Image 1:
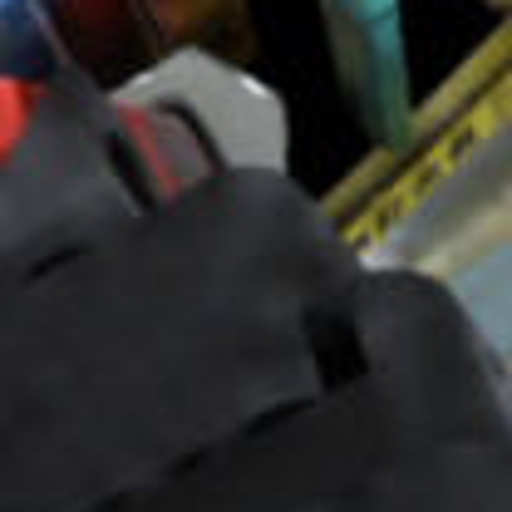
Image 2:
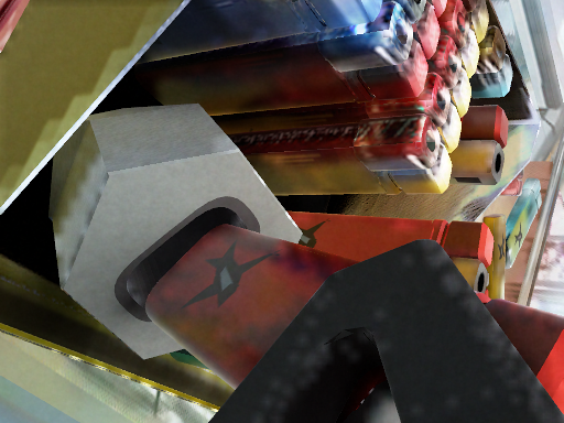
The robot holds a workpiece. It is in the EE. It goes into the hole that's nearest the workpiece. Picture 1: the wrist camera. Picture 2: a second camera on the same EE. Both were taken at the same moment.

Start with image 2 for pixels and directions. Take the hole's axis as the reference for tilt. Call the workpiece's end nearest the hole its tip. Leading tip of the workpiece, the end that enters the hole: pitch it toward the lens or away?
Toward the lens
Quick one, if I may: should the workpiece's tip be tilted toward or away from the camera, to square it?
Toward
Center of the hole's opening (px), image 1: [188, 164]
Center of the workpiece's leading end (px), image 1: [187, 170]
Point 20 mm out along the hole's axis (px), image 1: [185, 180]
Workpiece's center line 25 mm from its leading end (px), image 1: [145, 167]
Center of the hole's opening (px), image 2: [189, 260]
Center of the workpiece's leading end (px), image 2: [194, 275]
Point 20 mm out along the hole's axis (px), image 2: [215, 315]
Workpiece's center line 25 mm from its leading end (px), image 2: [252, 304]
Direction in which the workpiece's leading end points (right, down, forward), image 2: [-0.48, -0.10, 0.87]
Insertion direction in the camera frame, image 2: [-0.35, -0.41, 0.84]
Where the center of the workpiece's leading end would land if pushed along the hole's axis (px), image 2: [188, 260]
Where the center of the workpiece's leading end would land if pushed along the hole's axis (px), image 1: [188, 165]
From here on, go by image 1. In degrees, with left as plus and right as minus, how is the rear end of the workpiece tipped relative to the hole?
+17°
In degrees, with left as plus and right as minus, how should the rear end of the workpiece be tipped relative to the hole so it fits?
-17°
